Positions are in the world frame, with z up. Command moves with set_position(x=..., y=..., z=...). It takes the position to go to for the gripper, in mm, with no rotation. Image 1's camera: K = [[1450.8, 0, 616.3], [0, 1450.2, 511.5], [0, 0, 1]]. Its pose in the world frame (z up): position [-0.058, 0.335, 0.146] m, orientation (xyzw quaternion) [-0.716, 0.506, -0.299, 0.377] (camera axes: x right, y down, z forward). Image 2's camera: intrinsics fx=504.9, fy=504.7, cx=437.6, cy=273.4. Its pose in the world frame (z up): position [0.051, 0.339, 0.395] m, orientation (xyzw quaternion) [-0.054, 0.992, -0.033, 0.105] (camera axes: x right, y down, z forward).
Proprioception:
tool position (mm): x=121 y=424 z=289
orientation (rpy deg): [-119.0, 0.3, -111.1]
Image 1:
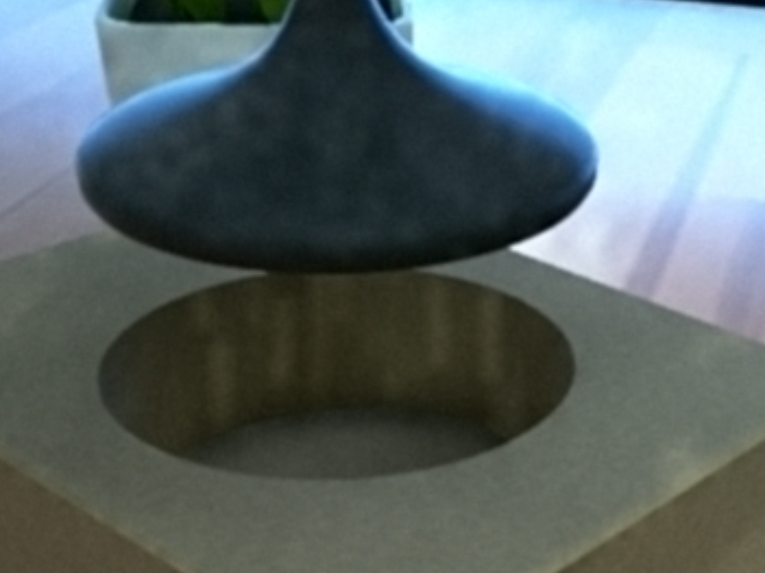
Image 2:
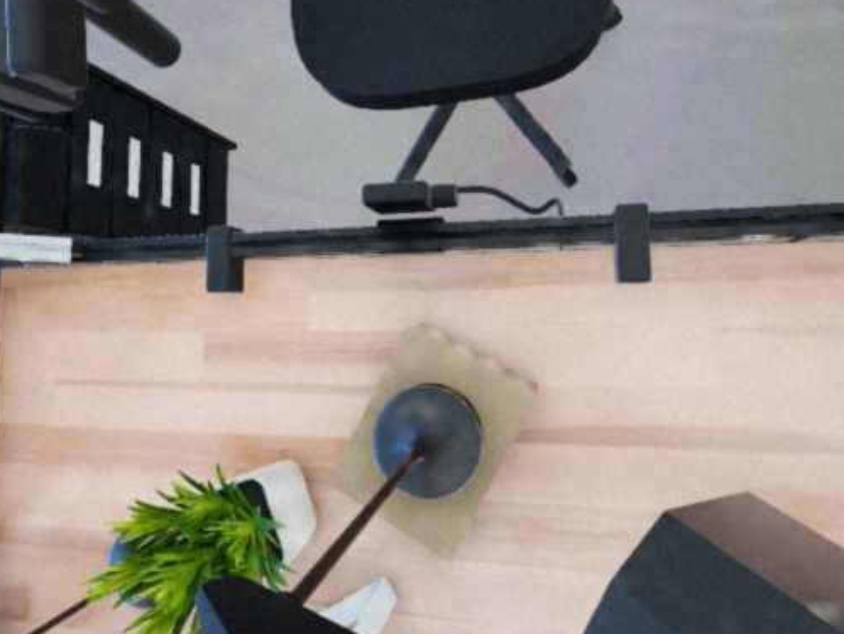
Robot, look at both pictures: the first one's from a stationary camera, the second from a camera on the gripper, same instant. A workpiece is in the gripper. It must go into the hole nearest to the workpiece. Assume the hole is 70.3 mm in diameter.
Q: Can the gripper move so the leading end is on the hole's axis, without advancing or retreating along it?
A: set_position(x=124, y=428, z=289)

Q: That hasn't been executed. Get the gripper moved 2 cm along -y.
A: set_position(x=121, y=404, z=289)
